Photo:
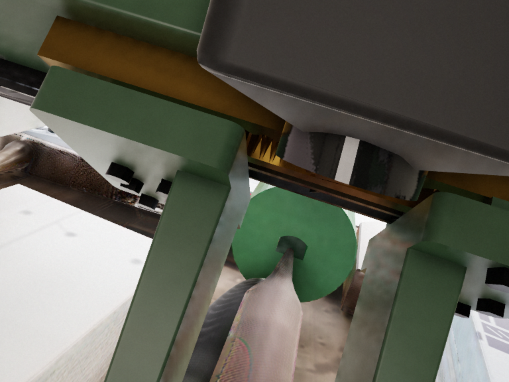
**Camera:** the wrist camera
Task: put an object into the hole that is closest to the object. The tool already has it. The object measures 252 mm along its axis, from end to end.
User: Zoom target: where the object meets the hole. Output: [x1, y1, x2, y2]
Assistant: [230, 210, 330, 310]
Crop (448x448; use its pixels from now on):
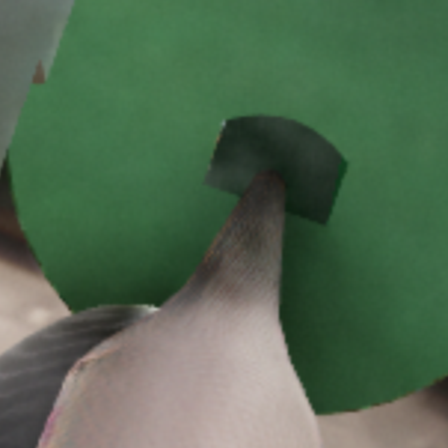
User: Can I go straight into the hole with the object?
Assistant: Yes. It's lined up and straight, so guide it straight in.
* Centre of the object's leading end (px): (270, 179)
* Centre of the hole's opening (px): (278, 162)
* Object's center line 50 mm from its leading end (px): (200, 411)
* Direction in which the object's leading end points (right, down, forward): [0.19, -0.27, 0.95]
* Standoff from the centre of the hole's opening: 1 mm
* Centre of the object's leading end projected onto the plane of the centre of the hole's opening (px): (271, 175)
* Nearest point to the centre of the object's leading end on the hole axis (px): (277, 166)
